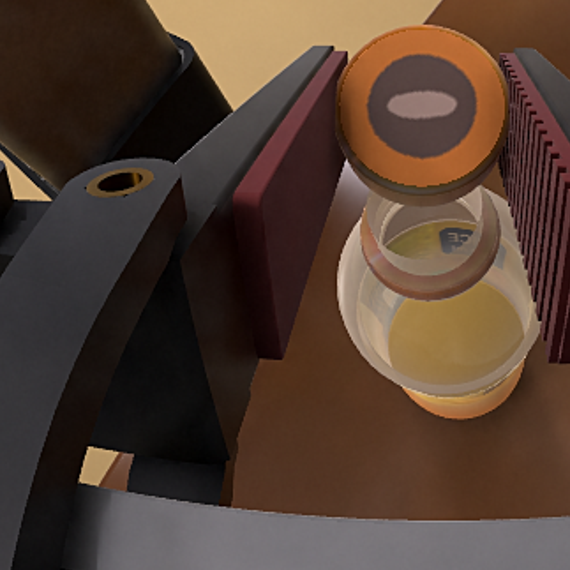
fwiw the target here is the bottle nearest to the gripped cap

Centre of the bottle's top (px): (428, 223)
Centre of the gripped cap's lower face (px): (422, 125)
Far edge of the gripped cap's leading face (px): (407, 50)
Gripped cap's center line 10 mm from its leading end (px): (422, 110)
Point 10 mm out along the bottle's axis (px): (424, 206)
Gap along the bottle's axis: 32.6 mm
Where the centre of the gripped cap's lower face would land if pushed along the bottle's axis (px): (435, 195)

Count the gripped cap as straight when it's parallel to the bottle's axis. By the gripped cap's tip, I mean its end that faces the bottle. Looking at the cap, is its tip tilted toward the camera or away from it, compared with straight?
away

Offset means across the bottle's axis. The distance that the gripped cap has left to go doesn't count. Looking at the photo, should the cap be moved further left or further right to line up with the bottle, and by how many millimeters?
Further left, 3.0 mm

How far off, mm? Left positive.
-3.0 mm

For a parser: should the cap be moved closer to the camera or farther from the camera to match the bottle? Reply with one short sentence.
It should be moved closer to the camera.

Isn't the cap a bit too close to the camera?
No
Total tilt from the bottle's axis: 17°
